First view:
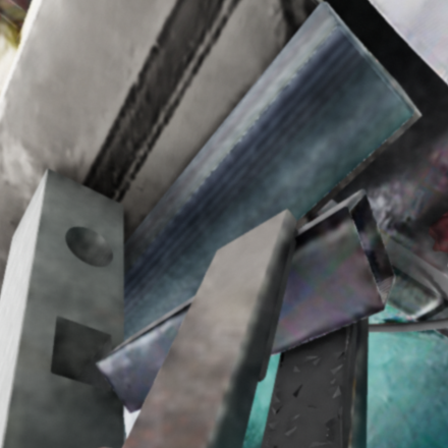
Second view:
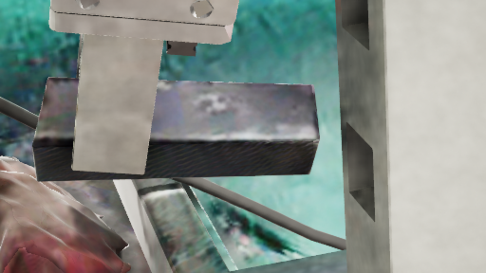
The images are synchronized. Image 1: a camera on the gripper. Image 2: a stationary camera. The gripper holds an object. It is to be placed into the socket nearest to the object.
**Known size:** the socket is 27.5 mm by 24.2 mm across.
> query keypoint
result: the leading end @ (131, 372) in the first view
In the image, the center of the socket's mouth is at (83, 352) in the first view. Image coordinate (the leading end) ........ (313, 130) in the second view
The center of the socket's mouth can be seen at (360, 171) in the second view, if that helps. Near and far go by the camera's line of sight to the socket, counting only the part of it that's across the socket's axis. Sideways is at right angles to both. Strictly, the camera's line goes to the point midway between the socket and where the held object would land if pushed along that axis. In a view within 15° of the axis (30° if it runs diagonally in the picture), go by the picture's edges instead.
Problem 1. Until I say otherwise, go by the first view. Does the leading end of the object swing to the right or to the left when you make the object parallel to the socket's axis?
right

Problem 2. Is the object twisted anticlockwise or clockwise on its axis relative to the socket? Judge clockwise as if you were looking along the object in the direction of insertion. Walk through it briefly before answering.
Across its leading end, its midline runs from (114, 348) to (146, 397)
Matched to the socket, that would run from (108, 361) to (152, 383)
So it's rolled about 39° clockwise
So: clockwise

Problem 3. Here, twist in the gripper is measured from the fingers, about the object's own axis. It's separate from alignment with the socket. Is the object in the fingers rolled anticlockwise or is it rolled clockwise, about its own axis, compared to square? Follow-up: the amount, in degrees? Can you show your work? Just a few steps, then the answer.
Across its leading end, its midline runs from (114, 348) to (146, 397)
Square in the fingers, that would run from (110, 354) to (150, 390)
So it's rolled about 21° clockwise
So: 21 deg clockwise

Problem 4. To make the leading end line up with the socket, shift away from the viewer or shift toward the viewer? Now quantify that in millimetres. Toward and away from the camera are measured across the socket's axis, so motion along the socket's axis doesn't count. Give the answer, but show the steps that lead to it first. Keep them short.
The first view: leading end at (131, 372), socket at (83, 352)
The second view: leading end at (313, 130), socket at (360, 171)
Let g be the gap along the axis, d the offset away from the first view's camera, and s the offset to the right in the first view
s ≈ 18.3 mm
In the first view it looks 5.0 mm out along the axis: 0.69 g + 0.72 d - 0.05 s = 5.0
In the second view it looks 12.9 mm out along the axis: 0.95 g + 0.27 d + 0.16 s = 12.9
Solving: g = 11.2 mm, d = -2.5 mm
So: 2.5 mm away
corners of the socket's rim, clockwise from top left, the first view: (56, 315), (111, 335), (110, 391), (50, 372)
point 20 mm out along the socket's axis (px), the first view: (107, 322)
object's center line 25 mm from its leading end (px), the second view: (240, 129)
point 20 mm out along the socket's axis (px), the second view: (304, 182)
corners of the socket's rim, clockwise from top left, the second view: (346, 120), (372, 148), (375, 222), (349, 192)
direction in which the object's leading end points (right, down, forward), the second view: [1.00, 0.00, 0.09]
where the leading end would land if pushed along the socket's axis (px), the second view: (343, 124)
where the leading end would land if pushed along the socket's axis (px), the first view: (116, 388)

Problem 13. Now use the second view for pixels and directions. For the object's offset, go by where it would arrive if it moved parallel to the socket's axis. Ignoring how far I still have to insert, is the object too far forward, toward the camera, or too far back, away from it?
It's too far back.

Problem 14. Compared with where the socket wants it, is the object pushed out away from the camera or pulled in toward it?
Pushed out

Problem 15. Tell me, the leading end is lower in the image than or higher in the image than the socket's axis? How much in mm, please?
16.9 mm higher

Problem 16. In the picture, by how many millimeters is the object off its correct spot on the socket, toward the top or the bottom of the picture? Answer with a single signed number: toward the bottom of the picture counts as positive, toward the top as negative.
-16.9 mm
